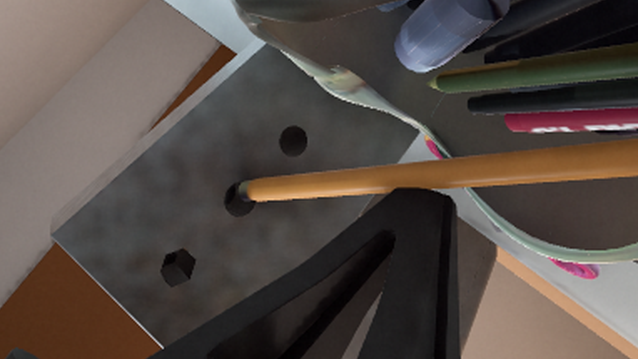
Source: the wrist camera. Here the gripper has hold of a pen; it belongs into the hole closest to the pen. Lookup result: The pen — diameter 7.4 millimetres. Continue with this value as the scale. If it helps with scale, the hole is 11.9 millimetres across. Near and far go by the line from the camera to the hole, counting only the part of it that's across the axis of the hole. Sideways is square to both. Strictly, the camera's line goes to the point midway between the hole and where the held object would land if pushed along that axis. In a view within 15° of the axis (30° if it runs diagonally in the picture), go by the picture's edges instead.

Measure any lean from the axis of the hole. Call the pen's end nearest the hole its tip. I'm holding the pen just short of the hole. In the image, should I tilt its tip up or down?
Up

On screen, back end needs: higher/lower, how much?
Lower, 14°

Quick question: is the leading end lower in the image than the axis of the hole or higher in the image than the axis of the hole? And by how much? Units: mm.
higher, 2.7 mm

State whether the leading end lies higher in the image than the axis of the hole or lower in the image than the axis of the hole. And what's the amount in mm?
higher, 2.7 mm

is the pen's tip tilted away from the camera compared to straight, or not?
no

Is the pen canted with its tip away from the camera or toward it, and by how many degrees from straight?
Tip toward the camera, 19°

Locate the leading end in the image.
[243, 191]

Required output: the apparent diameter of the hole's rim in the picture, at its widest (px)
37 px

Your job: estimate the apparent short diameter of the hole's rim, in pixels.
31 px

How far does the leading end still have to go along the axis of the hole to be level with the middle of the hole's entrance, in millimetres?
1.0 mm

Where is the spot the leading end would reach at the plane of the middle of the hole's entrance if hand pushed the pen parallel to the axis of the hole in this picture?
[242, 190]
